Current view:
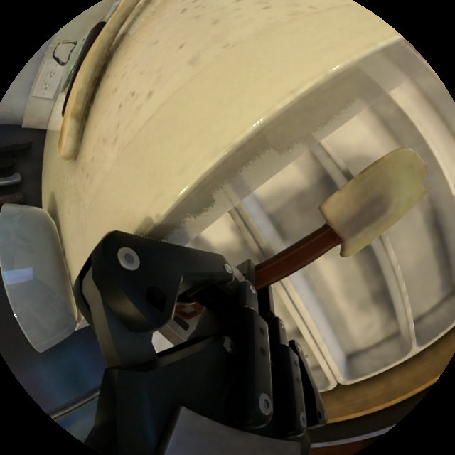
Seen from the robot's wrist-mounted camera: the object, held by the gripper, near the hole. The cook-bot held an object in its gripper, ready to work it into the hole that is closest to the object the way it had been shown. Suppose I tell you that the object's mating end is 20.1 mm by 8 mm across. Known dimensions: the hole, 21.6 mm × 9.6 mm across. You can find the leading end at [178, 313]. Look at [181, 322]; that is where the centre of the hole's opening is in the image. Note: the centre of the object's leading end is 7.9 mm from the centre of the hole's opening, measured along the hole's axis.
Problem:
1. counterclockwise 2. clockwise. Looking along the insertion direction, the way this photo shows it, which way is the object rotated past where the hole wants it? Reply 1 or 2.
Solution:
1

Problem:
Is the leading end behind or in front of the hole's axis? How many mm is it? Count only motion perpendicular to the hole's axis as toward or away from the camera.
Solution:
in front, 5.5 mm

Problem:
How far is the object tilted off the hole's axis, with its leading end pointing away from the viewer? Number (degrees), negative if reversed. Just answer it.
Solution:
-1
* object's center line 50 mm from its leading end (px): [209, 300]
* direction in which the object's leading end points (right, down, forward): [-0.72, 0.54, 0.43]
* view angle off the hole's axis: 36°
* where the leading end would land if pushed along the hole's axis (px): [174, 315]
